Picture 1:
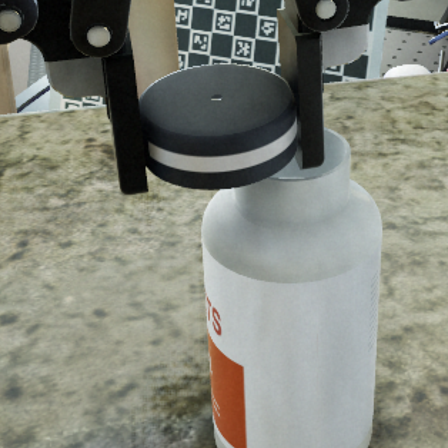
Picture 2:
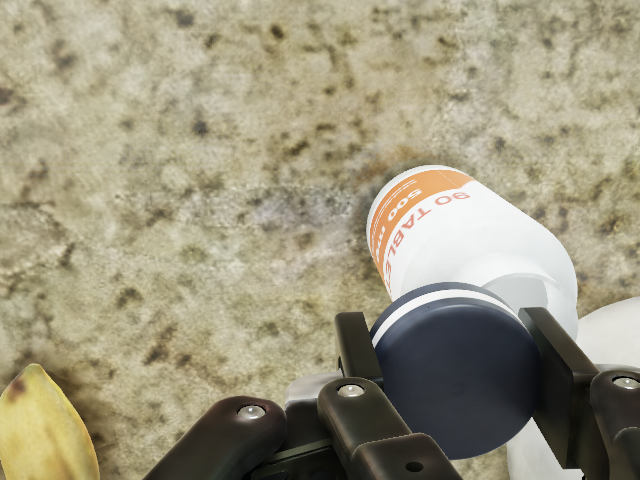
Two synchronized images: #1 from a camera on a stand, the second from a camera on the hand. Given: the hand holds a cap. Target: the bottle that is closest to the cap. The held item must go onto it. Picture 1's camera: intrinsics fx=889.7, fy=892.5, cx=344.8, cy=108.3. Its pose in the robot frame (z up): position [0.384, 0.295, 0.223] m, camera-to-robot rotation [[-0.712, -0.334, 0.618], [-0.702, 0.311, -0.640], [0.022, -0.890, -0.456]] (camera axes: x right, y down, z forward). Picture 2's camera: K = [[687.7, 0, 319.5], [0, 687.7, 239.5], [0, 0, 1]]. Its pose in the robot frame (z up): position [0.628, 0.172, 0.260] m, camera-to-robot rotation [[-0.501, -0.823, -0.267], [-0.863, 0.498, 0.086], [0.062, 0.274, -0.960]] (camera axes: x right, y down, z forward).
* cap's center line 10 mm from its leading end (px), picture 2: [453, 377]

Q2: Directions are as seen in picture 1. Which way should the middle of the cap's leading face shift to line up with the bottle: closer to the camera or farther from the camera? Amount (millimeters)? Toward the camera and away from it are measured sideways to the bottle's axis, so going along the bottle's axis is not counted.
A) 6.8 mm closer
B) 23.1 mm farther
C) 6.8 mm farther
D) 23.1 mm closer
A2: C

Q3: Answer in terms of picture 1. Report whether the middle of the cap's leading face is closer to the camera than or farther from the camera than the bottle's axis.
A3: closer

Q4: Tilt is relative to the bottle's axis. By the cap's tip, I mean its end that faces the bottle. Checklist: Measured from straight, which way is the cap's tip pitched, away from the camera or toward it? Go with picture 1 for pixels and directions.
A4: The tip is pitched 2° away from the camera.

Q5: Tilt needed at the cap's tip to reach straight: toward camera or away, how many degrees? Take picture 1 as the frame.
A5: Toward, 2°
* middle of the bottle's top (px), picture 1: [291, 150]
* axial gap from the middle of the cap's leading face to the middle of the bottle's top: 5.5 mm
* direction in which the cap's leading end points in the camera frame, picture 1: [0.00, 0.87, 0.49]
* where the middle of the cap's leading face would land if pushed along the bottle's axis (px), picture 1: [221, 165]
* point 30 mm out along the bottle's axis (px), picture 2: [565, 389]
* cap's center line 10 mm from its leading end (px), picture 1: [217, 113]
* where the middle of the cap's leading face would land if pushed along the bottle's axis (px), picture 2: [439, 347]

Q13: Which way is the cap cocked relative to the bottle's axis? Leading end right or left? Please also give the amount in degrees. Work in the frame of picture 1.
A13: right, 1°
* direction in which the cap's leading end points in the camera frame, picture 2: [-0.03, -0.31, 0.95]
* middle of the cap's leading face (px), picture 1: [220, 146]

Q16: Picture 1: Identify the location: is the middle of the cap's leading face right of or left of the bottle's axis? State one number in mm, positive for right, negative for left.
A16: -18.6

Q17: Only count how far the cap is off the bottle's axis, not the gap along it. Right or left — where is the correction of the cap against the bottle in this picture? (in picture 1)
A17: Right
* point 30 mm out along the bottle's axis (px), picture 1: [291, 46]
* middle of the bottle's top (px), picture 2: [516, 332]
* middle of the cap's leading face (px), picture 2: [444, 357]
